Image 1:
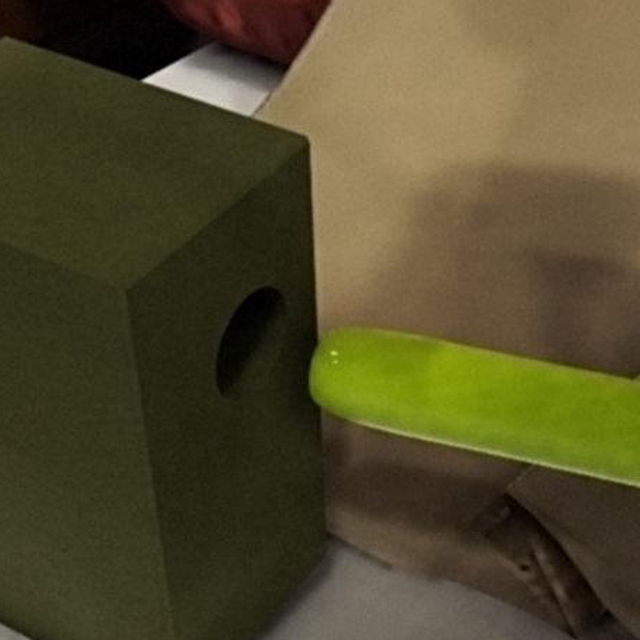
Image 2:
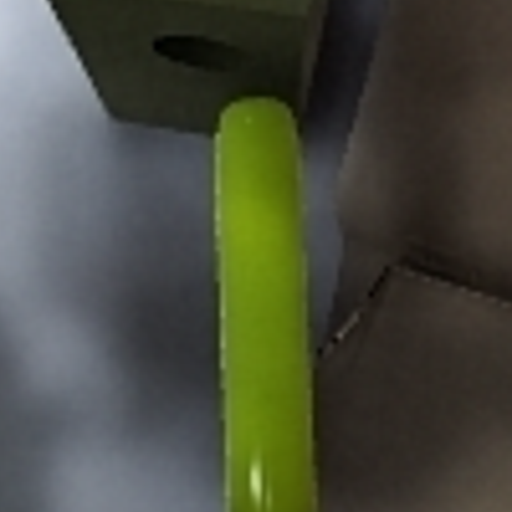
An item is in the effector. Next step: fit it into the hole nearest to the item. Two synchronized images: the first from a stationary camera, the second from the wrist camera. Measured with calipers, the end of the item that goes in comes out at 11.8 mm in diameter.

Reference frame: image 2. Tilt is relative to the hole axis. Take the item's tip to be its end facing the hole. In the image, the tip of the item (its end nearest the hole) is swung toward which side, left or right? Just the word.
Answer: left
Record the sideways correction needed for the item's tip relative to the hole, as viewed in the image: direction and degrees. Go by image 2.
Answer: Right, 15°
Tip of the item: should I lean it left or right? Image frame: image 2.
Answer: Right.
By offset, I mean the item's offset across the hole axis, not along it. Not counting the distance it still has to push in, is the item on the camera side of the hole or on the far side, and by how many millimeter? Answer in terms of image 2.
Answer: On the far side, 6.2 mm.
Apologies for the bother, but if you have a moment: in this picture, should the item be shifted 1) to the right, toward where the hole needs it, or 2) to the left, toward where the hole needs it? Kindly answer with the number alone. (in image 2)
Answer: 2
